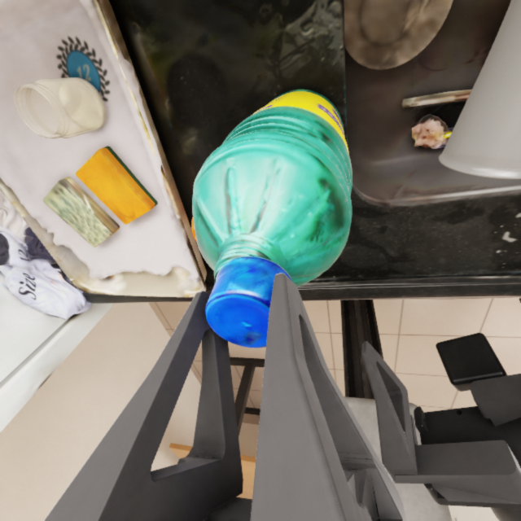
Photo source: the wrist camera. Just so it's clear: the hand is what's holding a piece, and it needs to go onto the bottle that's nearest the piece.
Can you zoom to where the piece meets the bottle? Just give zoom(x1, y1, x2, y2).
zoom(180, 210, 320, 350)
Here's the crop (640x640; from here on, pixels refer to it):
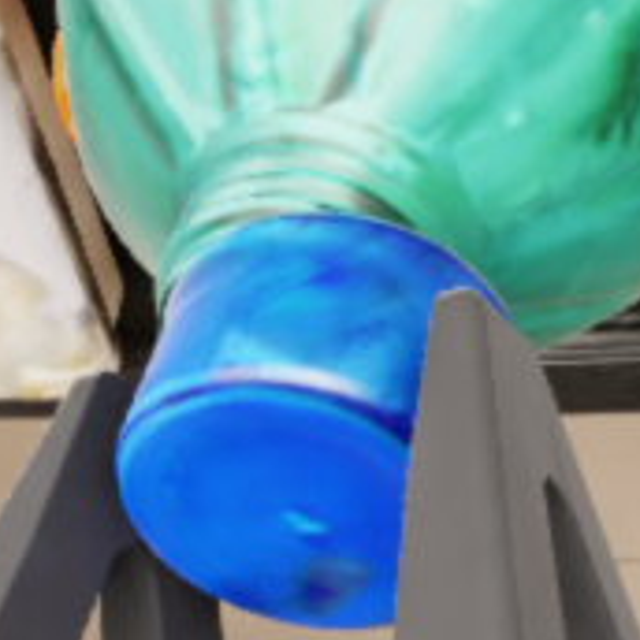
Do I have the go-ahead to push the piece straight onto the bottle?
Not yet. Shift the piece 5.6 mm to the left and 4.8 mm further from the camera. Then push it straight on.
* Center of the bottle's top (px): (284, 355)
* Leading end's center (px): (345, 353)
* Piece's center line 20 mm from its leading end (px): (297, 516)
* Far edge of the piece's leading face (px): (303, 465)
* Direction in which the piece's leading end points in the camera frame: [0.19, -0.59, 0.78]
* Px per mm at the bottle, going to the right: 10.1
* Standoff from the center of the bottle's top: 1.7 mm
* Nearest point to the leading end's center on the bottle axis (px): (279, 367)
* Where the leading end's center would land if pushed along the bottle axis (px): (349, 342)
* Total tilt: 1.0 degrees
